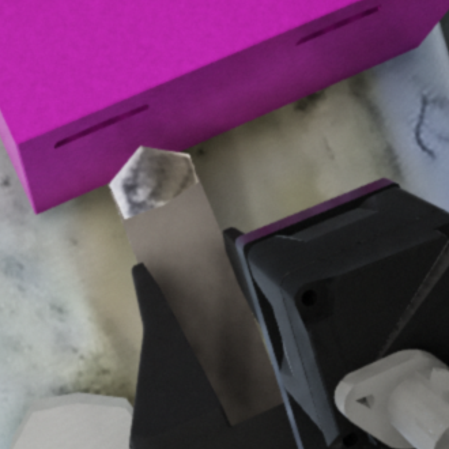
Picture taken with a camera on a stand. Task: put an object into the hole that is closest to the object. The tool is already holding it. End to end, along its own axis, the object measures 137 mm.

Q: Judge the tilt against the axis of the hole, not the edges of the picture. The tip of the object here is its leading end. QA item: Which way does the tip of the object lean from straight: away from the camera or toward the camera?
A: The tip leans 13° toward the camera.

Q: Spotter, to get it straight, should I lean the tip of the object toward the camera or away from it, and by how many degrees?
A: Away from the camera, 13°

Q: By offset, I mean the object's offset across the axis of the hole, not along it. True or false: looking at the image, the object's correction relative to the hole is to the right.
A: False

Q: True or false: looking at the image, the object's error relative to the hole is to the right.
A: True

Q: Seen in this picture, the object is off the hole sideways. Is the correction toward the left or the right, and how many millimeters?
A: Toward the left, 6.7 mm

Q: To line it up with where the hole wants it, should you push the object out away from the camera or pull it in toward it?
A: Pull in

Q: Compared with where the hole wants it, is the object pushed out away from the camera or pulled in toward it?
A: Pushed out

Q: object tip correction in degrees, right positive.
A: -4
